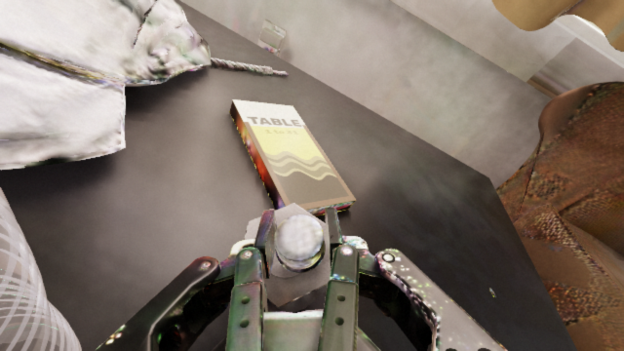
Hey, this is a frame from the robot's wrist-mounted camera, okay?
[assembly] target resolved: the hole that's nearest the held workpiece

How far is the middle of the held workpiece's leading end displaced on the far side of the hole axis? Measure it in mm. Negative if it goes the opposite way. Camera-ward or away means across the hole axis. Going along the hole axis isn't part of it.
-4

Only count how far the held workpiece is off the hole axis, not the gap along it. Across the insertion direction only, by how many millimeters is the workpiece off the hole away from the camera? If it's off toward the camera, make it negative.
-4 mm

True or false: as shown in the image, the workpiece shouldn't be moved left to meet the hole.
False

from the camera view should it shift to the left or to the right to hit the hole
to the left

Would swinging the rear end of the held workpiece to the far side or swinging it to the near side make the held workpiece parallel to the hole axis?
Near side

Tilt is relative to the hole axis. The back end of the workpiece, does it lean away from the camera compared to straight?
Yes

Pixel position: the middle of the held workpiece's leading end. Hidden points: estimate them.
(300, 248)

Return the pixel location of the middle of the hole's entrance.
(286, 250)

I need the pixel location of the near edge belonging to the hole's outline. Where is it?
(294, 275)

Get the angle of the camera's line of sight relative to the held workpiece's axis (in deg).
22°

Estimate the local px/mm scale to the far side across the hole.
1.5

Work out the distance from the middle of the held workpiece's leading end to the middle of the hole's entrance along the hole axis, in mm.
9 mm

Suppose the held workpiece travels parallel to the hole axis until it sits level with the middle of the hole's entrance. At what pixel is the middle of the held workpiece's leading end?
(301, 251)

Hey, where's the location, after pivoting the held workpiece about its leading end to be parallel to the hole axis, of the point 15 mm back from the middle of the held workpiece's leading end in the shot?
(299, 241)
